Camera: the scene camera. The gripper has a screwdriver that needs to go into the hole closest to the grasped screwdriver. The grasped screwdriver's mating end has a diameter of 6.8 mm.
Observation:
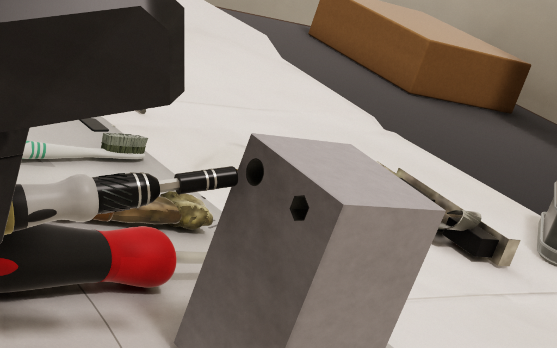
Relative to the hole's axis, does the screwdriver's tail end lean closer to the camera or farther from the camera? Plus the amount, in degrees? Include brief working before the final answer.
If it were straight, the screwdriver would be seen about 51° from end-on
It's seen about 67° from end-on
Its tail end leans 67 - 51 = 16° farther from the camera, so its leading end points closer to the camera
Answer: 16 degrees farther
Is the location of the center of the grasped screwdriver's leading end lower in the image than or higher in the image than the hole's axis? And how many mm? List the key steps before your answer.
Leading end at (234, 176), hole at (254, 172)
Gap along the axis ≈ 7.7 mm
Pushed straight in, it lands at (252, 177)
Its miss has a component of 5.4 px down in the image
Scale that way ≈ 3.06 px/mm
Offset = 5.4 / 3.06 = 1.8 mm
Answer: 1.8 mm lower
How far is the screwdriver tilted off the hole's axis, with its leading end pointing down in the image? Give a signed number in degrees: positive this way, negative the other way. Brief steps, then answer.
Leading end at (234, 176)
50 mm back along its center line: (83, 197)
If it were straight, that would be at (101, 165)
The difference has a component of 33.8 px down in the image
At about 3.37 px/mm, that's 33.8 / 3.37 = 10.0 mm
Its tail end leans asin(10.0 / 50) = 12° that way, so its leading end points up in the image
Answer: -12
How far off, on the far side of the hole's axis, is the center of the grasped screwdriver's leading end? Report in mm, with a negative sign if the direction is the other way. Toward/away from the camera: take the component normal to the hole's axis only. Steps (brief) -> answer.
Leading end at (234, 176), hole at (254, 172)
Gap along the axis ≈ 7.7 mm
Pushed straight in, it lands at (252, 177)
Its miss has a component of 1.8 px farther from the camera
Scale that way ≈ 1.98 px/mm
Offset = 1.8 / 1.98 = 0.9 mm
Answer: 0.9
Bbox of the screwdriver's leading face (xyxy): [230, 165, 238, 186]
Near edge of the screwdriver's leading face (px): (238, 176)
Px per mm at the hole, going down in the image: 3.1
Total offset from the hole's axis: 2.0 mm
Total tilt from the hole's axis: 19 degrees
